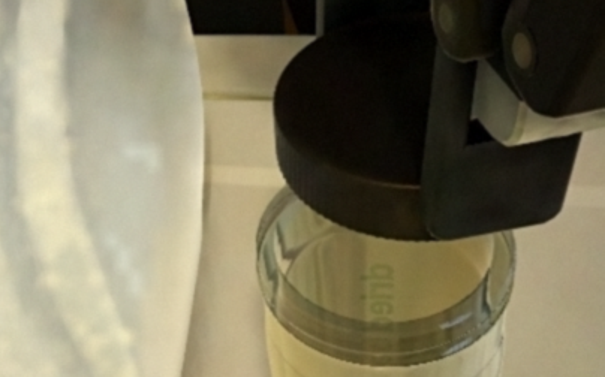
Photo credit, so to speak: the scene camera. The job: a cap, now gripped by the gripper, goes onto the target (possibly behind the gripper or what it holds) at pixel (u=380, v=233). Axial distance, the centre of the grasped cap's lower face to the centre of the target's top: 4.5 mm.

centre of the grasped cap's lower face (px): [412, 142]
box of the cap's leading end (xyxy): [276, 61, 560, 242]
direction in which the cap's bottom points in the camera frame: [0.19, 0.71, 0.68]
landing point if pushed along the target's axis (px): [411, 159]
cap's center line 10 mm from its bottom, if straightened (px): [413, 102]
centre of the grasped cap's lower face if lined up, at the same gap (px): [380, 216]

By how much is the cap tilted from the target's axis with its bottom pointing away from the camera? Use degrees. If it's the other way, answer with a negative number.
-1

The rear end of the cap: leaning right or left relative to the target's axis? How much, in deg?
1° right

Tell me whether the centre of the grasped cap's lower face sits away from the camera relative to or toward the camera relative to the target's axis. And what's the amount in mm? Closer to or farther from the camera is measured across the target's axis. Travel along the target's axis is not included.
19.4 mm away

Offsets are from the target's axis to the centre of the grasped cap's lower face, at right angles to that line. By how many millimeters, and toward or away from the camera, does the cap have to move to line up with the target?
19.4 mm toward the camera.
